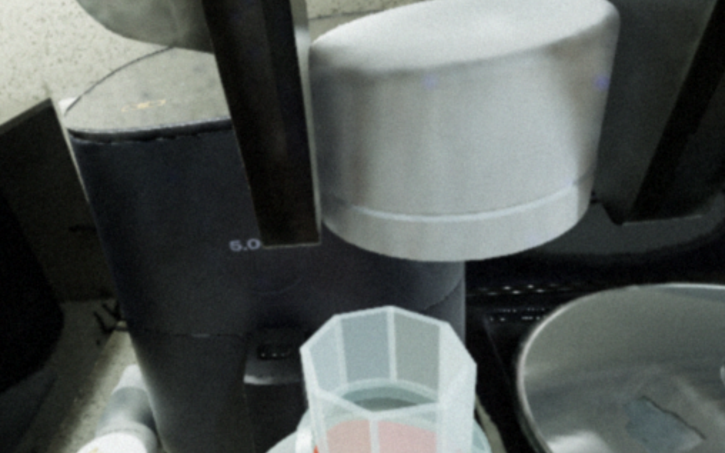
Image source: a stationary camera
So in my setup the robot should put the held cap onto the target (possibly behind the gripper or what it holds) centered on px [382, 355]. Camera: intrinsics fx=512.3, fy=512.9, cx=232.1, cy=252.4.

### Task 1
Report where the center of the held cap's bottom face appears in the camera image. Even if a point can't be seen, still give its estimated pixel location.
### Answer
(441, 192)

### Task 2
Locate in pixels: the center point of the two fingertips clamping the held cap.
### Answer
(445, 184)

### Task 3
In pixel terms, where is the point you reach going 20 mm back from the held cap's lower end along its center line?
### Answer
(441, 25)

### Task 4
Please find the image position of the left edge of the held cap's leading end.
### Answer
(318, 200)

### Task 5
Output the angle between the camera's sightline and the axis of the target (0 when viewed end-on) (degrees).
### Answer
49°

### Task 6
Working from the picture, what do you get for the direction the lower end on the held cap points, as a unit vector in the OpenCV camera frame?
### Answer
[0.22, 0.82, 0.53]

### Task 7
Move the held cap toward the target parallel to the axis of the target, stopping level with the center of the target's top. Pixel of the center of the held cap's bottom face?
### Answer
(439, 349)

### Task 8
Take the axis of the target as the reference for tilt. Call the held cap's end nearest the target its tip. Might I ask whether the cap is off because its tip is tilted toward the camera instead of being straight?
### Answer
No

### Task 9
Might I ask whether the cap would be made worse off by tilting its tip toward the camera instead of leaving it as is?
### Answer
No

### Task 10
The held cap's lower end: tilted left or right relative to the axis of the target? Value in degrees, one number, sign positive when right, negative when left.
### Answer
1

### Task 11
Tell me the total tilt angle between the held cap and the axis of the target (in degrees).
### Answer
5°
